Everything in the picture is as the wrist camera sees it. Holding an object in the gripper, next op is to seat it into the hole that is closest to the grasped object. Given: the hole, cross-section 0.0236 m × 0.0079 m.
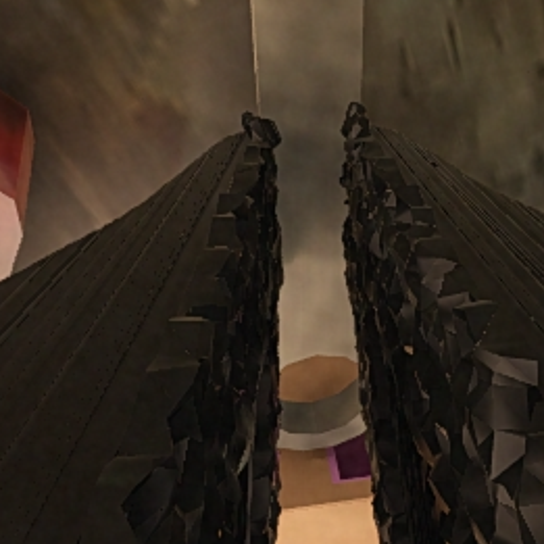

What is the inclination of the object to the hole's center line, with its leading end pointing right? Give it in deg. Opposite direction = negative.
+4
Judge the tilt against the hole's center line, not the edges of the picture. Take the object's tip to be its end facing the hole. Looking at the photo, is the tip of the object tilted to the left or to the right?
To the right.
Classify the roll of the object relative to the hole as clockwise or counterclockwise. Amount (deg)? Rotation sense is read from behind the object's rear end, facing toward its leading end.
1° clockwise
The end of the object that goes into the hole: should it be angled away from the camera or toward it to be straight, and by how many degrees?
Away from the camera, 3°
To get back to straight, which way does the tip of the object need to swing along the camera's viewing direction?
Away from the camera
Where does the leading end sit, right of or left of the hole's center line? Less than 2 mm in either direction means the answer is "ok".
left
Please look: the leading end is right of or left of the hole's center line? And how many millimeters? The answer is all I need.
14.5 mm left
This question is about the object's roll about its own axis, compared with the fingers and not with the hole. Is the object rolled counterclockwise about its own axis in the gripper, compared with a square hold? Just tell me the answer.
yes
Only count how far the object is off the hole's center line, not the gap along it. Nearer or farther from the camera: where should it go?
farther
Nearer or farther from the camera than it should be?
nearer
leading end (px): [314, 431]
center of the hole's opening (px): [413, 445]
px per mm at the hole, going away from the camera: 5.9
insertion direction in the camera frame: [-0.07, 0.81, 0.58]
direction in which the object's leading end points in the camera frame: [-0.01, 0.85, 0.52]
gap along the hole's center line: 2.7 mm
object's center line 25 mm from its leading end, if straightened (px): [325, 312]
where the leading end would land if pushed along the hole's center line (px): [314, 442]
